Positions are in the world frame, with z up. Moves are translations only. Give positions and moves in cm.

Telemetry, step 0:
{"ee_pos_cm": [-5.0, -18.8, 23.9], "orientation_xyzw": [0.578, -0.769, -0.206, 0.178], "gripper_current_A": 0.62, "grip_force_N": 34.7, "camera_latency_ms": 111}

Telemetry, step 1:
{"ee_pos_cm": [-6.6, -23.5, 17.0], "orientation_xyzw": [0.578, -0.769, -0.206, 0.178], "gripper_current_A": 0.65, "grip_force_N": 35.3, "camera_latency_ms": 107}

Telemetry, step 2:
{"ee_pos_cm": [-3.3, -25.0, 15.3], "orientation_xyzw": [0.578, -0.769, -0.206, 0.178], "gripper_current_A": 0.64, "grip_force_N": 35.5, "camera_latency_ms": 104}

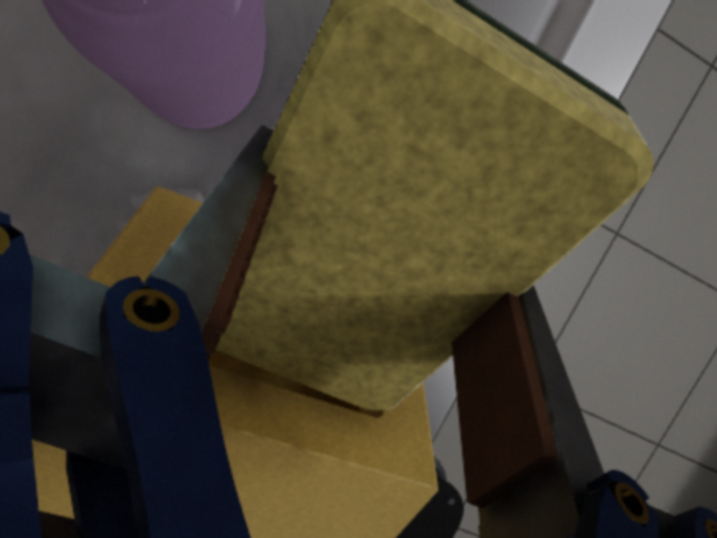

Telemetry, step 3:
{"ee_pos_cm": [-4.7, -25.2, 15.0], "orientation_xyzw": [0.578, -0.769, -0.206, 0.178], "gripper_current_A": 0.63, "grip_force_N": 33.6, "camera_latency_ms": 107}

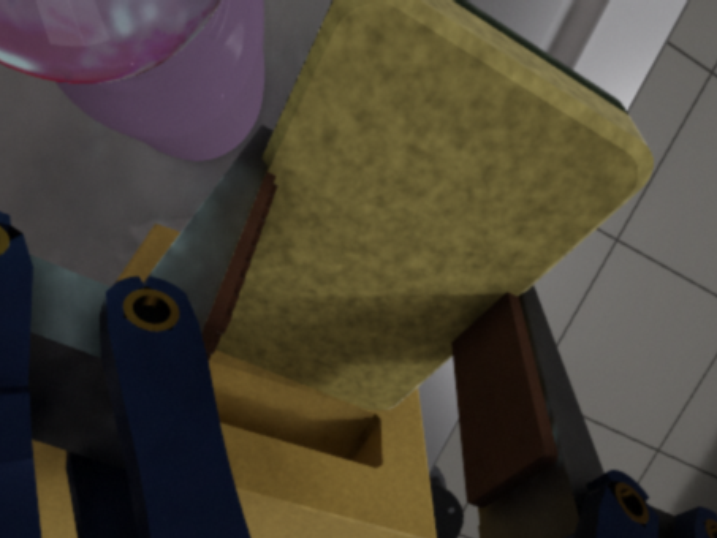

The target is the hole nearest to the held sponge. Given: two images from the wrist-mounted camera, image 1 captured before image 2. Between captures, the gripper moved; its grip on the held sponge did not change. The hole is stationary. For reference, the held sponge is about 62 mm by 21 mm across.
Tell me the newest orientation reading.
[0.578, -0.769, -0.206, 0.178]
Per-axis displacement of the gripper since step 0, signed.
[0.3, -6.4, -8.9]
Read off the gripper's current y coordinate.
-25.2
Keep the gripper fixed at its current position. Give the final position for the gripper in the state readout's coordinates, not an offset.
[-4.7, -25.2, 15.0]
